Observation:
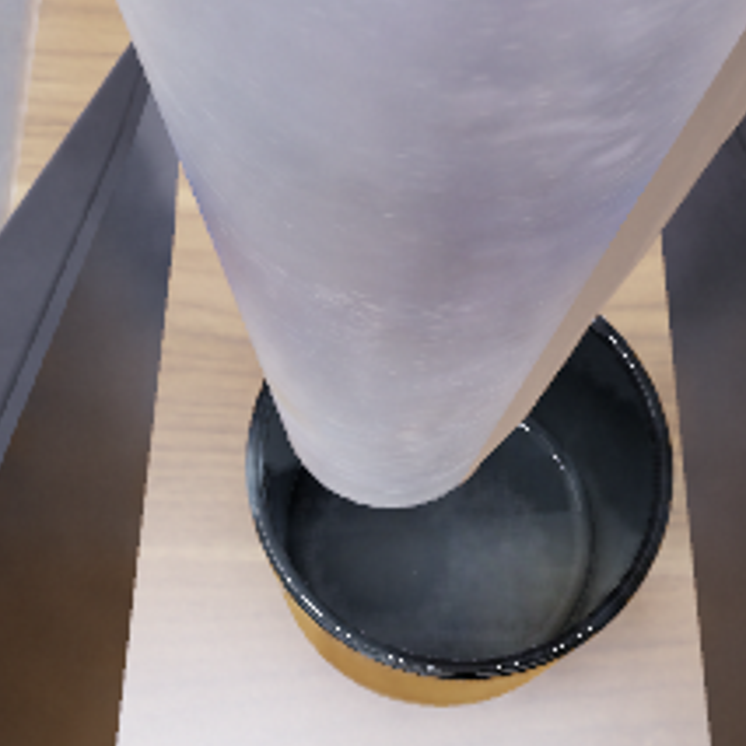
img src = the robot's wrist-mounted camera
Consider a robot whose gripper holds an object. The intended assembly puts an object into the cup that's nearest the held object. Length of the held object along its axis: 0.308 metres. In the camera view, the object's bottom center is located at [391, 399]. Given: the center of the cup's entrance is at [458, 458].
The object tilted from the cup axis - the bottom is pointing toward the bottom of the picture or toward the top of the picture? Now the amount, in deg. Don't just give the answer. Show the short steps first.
Bottom at [391, 399]
50 mm back along its center line: [397, 354]
If it were straight, that would be at [395, 326]
The difference has a component of 27.4 px toward the bottom of the picture
At about 5.4 px/mm, that's 27.4 / 5.4 = 5.1 mm
Its tail end leans asin(5.1 / 50) = 6° that way, so its bottom points toward the top of the picture
Answer: 6° up
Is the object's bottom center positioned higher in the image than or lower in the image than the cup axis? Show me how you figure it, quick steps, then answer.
Bottom at [391, 399], cup at [458, 458]
Gap along the axis ≈ 8.8 mm
Pushed straight in, it lands at [390, 409]
Its miss has a component of 49.0 px toward the top of the picture
Scale that way ≈ 4.54 px/mm
Offset = 49.0 / 4.54 = 10.8 mm
Answer: Higher
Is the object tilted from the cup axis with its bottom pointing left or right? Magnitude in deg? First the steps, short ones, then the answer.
Bottom at [391, 399]
50 mm back along its center line: [397, 354]
If it were straight, that would be at [395, 326]
The difference has a component of 1.6 px right
At about 5.66 px/mm, that's 1.6 / 5.66 = 0.3 mm
Its tail end leans asin(0.3 / 50) = 0° that way
Answer: 0°
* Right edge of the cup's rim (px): [659, 457]
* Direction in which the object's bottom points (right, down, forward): [0.03, 0.21, 0.98]
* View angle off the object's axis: 9°
